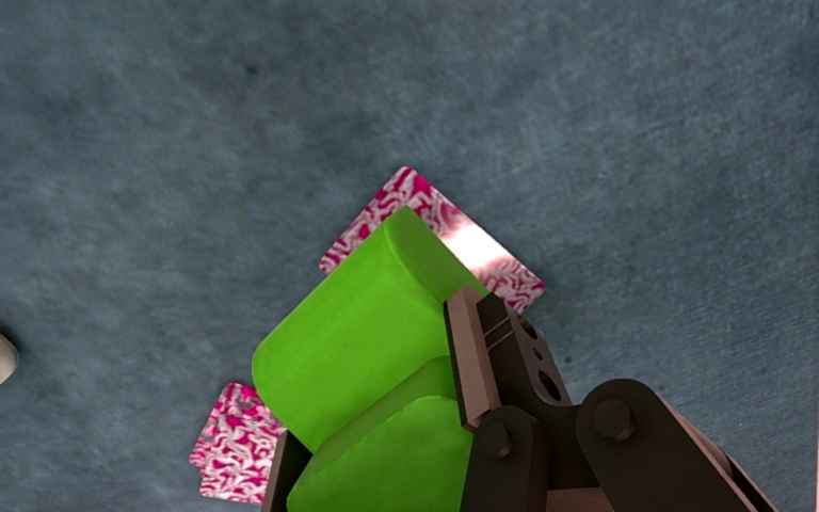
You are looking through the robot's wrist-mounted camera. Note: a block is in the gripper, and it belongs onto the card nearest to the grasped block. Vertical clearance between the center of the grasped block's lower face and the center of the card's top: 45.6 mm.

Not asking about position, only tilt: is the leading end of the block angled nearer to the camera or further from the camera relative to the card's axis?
Further
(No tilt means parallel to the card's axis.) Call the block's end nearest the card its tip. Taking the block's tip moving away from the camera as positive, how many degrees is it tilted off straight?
11.6°
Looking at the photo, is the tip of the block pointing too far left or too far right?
It's pointing too far right.
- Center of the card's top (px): [436, 277]
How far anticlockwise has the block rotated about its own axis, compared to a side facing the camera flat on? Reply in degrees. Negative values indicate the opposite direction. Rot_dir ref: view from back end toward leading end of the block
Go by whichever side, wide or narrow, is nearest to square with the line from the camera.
-19.3
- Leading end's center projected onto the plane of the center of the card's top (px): [399, 271]
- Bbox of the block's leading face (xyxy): [290, 202, 544, 440]
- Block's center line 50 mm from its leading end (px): [357, 427]
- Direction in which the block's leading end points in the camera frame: [0.24, -0.29, 0.93]
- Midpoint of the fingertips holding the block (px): [389, 384]
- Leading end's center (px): [409, 332]
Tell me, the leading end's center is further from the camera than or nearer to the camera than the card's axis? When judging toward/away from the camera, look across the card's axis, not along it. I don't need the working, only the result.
Nearer
